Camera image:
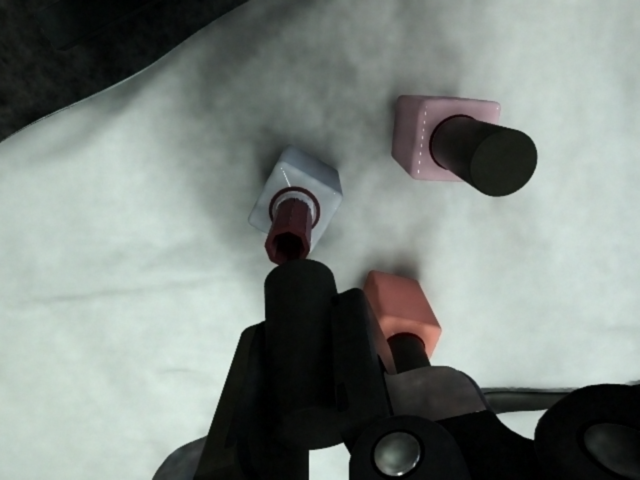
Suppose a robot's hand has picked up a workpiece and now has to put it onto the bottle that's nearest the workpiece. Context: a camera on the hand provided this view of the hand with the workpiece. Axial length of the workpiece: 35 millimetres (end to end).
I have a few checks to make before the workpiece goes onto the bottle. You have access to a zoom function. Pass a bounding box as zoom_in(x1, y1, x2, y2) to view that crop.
zoom_in(90, 120, 450, 480)
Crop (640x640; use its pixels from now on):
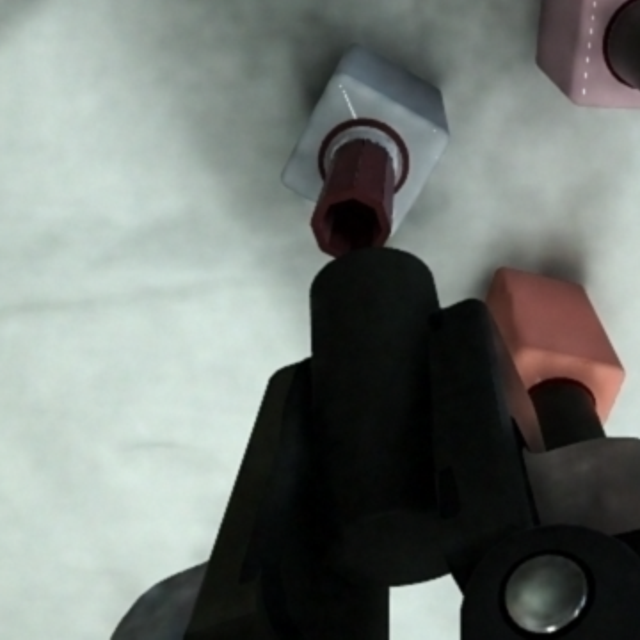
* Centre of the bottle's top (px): (350, 227)
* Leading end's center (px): (372, 291)
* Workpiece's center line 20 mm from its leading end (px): (389, 420)
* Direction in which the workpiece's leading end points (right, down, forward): [-0.13, -0.64, 0.75]
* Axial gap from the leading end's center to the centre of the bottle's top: 16.8 mm
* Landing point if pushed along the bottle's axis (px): (377, 239)
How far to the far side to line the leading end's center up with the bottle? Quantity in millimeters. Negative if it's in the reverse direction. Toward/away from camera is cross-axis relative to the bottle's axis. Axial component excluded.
-1.4
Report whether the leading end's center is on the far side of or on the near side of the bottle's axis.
Far side
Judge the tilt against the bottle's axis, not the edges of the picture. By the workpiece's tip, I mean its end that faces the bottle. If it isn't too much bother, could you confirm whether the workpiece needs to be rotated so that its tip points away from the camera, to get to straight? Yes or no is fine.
Yes
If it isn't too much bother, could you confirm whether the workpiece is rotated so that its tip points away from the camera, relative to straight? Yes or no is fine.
No
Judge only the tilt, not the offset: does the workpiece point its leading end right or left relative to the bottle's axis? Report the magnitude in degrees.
10° left
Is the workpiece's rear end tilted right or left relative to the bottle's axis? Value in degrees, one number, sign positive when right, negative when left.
10
